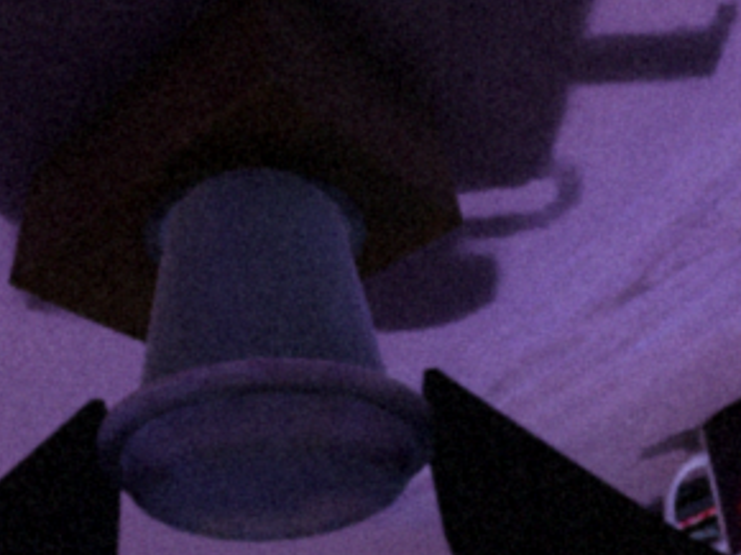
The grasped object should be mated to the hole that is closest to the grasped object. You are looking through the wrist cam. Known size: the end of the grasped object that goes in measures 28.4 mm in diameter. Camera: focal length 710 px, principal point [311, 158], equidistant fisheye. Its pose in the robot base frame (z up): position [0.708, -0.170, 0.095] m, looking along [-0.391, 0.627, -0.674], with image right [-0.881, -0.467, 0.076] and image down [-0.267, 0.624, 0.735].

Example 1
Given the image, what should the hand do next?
Swing the grasped object's rear end 7 degrees away from the camera, pivoting on its leading end. Move the grasped object 11.6 mm away from the camera. Then slide it straight in.
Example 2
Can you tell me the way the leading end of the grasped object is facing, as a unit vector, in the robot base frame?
[-0.04, 0.11, -0.99]
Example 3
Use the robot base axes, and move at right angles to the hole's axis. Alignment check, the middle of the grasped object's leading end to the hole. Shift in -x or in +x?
-x
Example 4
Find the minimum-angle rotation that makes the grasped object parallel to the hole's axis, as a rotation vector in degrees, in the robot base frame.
[-6, -2, 0]
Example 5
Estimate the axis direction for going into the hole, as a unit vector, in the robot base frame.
[0.00, 0.00, -1.00]
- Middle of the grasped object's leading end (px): [254, 227]
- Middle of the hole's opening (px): [254, 242]
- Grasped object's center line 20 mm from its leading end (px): [260, 341]
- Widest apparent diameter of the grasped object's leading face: 169 px
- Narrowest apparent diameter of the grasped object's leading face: 118 px
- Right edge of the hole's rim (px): [350, 238]
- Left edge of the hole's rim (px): [159, 244]
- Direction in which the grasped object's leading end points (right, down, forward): [-0.09, -0.65, 0.76]
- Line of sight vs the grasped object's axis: 46 degrees
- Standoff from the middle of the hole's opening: 5.7 mm
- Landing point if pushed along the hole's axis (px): [253, 196]
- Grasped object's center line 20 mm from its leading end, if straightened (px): [259, 351]
